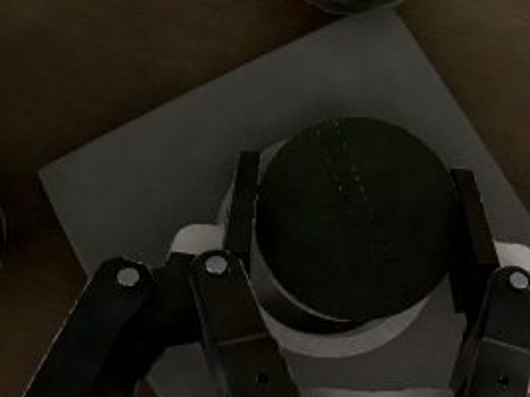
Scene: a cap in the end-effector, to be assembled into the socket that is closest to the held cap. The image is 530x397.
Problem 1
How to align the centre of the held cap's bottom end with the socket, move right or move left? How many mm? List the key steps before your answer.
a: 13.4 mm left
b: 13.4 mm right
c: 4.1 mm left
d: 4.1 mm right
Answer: Leading end at (349, 228), socket at (331, 243)
Gap along the axis ≈ 5.5 mm
Pushed straight in, it lands at (345, 230)
Its miss has a component of 13.4 px right
Scale that way ≈ 3.23 px/mm
Offset = 13.4 / 3.23 = 4.1 mm
=> c
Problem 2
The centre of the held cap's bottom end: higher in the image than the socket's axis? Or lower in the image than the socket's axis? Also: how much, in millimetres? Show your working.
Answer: Leading end at (349, 228), socket at (331, 243)
Gap along the axis ≈ 5.5 mm
Pushed straight in, it lands at (345, 230)
Its miss has a component of 13.5 px up in the image
Scale that way ≈ 3.24 px/mm
Offset = 13.5 / 3.24 = 4.2 mm
=> higher, 4.2 mm
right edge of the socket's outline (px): (422, 245)
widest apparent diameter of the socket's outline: 189 px
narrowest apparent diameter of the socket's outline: 184 px
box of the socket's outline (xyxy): [235, 150, 422, 338]
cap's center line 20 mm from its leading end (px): (359, 216)
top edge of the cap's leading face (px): (350, 140)
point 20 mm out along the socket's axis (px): (346, 237)
